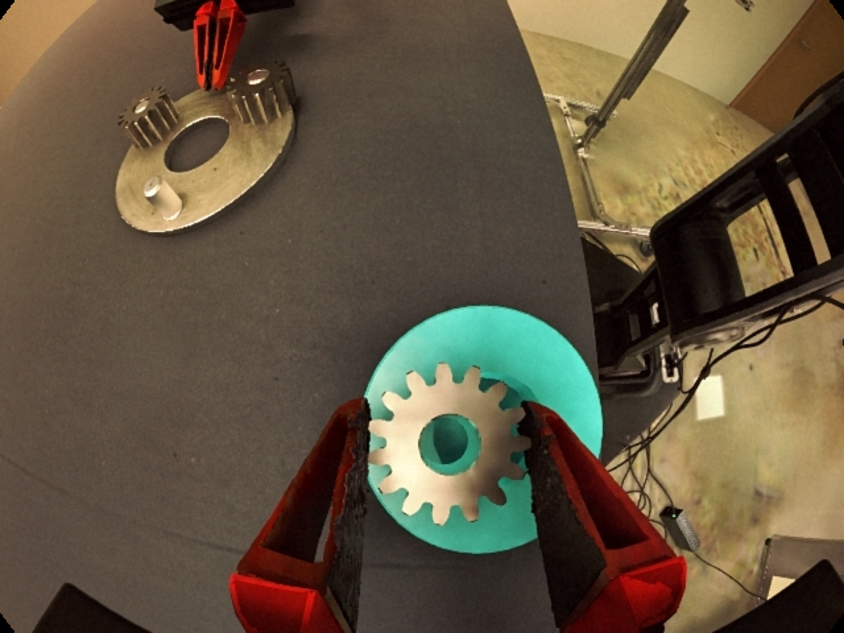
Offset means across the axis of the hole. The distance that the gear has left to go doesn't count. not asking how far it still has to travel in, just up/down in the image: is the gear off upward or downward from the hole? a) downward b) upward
a

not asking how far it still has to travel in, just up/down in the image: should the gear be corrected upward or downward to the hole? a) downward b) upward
b

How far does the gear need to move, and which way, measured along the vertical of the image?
2.4 mm toward the top

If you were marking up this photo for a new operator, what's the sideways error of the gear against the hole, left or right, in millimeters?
Left, 20.1 mm

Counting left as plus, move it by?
-20.1 mm

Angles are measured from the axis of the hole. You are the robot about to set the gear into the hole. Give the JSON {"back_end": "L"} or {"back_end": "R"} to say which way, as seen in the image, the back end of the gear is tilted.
{"back_end": "L"}

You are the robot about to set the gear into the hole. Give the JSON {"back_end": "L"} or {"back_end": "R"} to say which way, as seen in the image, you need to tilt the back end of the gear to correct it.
{"back_end": "R"}

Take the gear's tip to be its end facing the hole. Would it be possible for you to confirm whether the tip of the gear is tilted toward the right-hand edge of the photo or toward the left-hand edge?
It is tilted toward the right-hand edge.
